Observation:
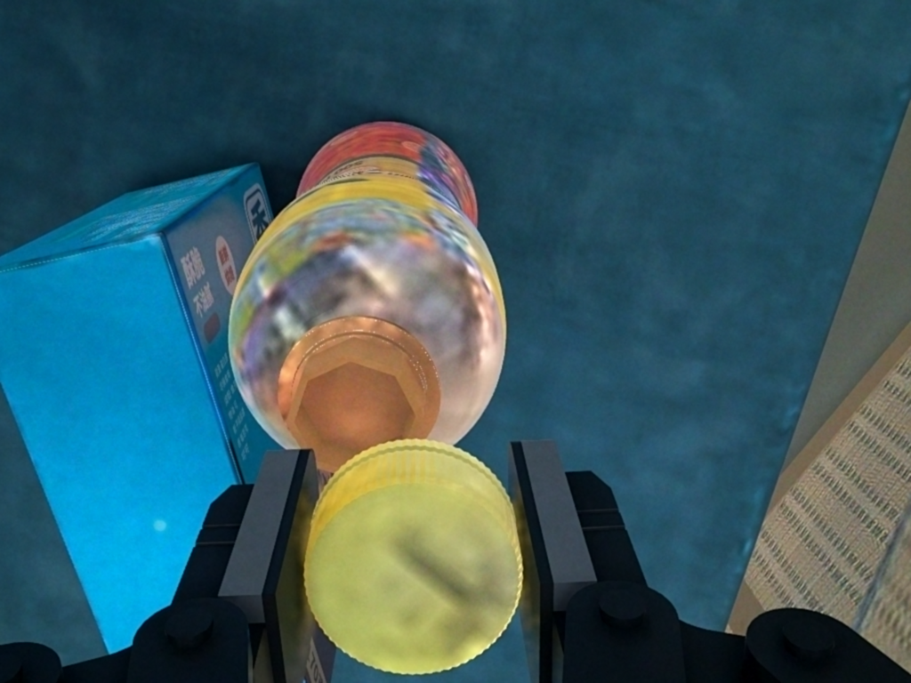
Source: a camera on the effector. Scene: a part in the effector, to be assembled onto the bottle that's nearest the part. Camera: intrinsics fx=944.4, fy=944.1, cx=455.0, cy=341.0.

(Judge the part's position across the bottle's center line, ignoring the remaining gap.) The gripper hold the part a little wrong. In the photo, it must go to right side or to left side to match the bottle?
Left side
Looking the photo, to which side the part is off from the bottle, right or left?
Right
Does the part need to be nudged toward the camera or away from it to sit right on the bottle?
Toward it
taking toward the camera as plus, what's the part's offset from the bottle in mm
-2.4 mm
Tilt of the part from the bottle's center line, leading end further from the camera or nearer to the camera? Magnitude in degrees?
3 degrees further
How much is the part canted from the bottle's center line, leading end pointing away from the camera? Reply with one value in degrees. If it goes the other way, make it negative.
3
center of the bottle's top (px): (354, 418)
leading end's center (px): (414, 534)
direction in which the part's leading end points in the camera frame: [-0.02, -0.25, 0.97]
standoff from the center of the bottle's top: 35.4 mm
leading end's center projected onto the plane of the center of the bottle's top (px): (418, 438)
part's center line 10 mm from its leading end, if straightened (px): (412, 570)
